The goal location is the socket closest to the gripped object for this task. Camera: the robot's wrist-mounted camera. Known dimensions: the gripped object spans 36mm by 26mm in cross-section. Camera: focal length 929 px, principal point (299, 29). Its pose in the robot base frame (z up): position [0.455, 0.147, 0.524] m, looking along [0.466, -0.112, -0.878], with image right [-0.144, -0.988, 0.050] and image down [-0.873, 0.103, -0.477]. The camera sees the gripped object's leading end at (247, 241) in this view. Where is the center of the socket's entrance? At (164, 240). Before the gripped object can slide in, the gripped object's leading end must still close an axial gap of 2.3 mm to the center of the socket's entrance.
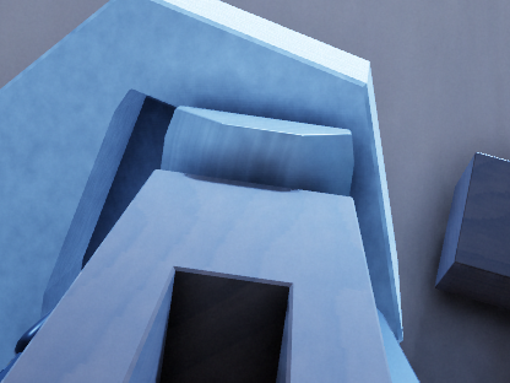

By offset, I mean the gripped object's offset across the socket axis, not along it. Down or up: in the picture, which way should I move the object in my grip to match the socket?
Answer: down

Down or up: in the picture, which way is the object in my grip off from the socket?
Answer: up

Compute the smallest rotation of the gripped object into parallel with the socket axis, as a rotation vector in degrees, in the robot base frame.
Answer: [-4, 2, -3]

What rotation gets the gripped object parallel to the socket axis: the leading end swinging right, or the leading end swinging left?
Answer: right

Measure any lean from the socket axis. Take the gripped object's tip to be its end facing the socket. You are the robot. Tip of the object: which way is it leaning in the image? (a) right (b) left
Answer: b

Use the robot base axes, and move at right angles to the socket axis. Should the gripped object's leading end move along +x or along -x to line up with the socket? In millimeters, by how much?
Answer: +x, 1.7 mm

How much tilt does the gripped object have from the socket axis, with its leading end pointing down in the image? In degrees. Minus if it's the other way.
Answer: -2

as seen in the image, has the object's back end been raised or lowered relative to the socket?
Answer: it's been lowered.

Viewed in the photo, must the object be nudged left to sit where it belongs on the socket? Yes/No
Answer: Yes

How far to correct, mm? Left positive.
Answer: 12.4 mm

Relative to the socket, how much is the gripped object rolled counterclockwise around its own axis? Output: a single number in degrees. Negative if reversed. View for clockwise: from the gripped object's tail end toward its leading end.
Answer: 14

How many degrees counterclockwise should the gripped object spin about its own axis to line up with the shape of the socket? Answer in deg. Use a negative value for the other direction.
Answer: -14

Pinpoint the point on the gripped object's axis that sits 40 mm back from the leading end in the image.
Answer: (222, 361)

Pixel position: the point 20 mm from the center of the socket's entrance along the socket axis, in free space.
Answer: (127, 283)

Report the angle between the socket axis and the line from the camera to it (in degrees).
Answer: 20°

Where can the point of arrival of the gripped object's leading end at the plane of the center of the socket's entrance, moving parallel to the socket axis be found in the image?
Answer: (249, 236)

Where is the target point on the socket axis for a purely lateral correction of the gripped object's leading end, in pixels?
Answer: (160, 244)

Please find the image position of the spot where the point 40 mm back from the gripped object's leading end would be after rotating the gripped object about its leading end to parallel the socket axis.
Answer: (190, 349)
